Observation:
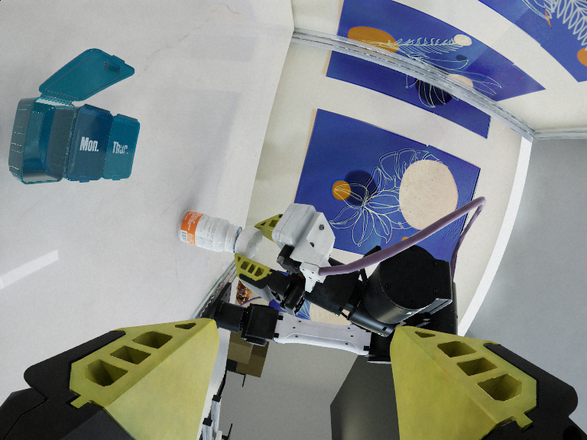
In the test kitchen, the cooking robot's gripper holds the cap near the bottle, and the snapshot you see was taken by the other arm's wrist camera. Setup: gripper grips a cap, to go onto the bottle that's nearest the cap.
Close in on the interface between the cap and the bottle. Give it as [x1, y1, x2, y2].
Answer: [200, 190, 300, 290]
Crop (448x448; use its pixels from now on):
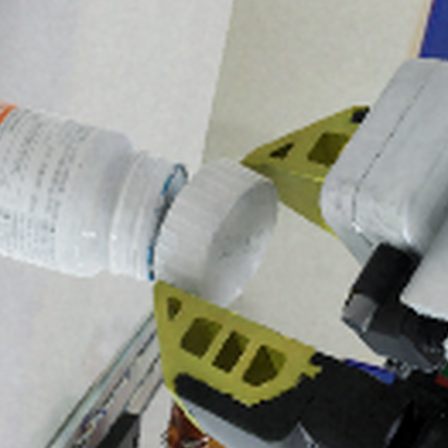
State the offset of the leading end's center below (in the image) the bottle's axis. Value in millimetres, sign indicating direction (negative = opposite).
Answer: -1.3
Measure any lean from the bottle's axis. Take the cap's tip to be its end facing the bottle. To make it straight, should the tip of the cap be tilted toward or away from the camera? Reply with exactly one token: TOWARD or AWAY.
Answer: TOWARD
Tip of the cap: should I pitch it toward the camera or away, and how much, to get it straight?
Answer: Toward, 15°
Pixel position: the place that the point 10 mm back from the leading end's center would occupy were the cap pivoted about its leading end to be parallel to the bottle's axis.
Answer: (230,234)
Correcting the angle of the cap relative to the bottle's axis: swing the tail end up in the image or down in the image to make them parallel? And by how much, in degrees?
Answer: up, 11°
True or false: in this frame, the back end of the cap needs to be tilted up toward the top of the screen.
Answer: True
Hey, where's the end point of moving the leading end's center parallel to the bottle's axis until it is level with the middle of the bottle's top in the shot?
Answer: (169,218)
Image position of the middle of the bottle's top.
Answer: (169,222)
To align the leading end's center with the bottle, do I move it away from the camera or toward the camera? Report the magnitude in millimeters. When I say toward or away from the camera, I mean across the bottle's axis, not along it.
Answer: Unclear from this view: somewhere between 14.0 mm toward and 6.0 mm away. I'd look again from closer, or from another side.
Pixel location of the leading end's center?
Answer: (196,225)
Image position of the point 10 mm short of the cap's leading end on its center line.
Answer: (225,240)
